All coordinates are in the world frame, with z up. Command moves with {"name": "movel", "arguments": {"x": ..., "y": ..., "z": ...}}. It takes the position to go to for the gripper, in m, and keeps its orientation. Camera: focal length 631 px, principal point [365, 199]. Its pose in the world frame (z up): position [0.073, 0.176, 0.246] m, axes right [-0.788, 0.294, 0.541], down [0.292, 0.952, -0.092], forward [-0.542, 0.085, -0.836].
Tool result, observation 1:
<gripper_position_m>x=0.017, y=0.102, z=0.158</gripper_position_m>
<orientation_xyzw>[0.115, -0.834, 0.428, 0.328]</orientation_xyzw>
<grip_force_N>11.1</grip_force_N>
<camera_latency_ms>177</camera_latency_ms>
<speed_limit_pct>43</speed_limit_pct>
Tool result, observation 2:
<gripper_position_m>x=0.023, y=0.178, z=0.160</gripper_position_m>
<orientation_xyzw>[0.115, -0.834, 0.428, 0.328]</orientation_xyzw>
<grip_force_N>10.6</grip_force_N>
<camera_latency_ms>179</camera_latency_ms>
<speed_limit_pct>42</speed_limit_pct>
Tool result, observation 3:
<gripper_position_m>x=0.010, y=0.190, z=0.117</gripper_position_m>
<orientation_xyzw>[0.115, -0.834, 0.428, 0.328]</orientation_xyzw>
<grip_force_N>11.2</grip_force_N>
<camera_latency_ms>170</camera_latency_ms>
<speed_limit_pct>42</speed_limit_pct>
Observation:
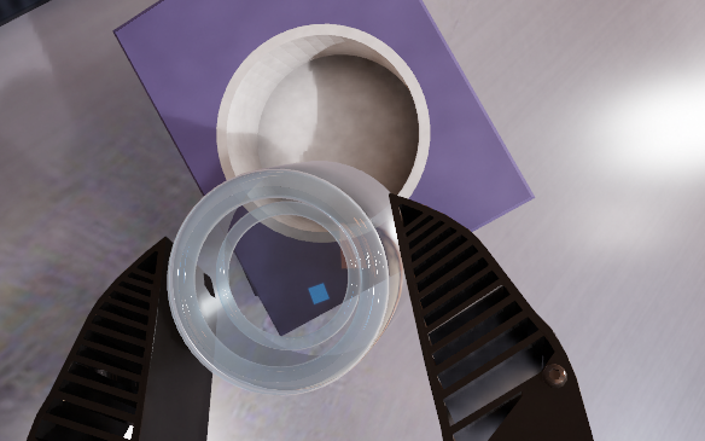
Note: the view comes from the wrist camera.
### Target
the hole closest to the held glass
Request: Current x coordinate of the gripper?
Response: 0.010 m

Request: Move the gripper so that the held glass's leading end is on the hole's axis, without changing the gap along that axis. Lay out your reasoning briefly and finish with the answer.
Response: Now at x=0.010, y=0.190, z=0.117
Move by x=-0.009, y=-0.031, z=0.004
x: 0.010 - 0.009 = 0.001
y: 0.190 - 0.031 = 0.159
z: 0.117 + 0.004 = 0.121
Answer: {"name": "movel", "arguments": {"x": 0.001, "y": 0.159, "z": 0.121}}

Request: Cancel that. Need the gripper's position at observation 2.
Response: x=0.023, y=0.178, z=0.160
